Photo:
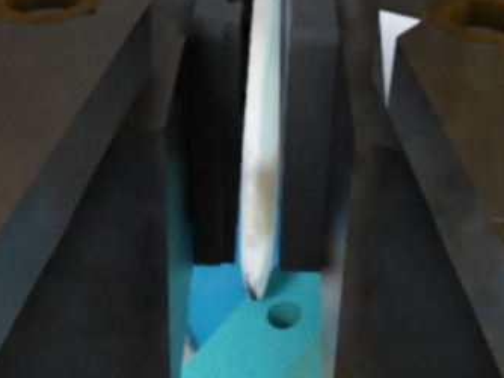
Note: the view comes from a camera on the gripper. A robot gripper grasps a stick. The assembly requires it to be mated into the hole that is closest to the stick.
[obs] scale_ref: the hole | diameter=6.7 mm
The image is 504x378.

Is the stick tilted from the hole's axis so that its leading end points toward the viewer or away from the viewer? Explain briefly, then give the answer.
If it were straight, the stick would be seen about 41° from end-on
It's seen about 37° from end-on
Its tail end leans 41 - 37 = 4° toward the viewer, so its leading end points away from the viewer
=> Away

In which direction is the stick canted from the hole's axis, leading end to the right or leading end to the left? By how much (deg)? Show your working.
Leading end at (254, 297)
50 mm back along its center line: (263, 100)
If it were straight, that would be at (212, 93)
The difference has a component of 48.6 px to the right
At about 6.18 px/mm, that's 48.6 / 6.18 = 7.9 mm
Its tail end leans asin(7.9 / 50) = 9° that way, so its leading end points to the left
=> 9° left

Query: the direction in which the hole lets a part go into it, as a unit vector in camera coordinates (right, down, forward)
[0.12, 0.84, 0.53]

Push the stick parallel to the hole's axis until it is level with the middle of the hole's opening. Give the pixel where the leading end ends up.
(257, 308)
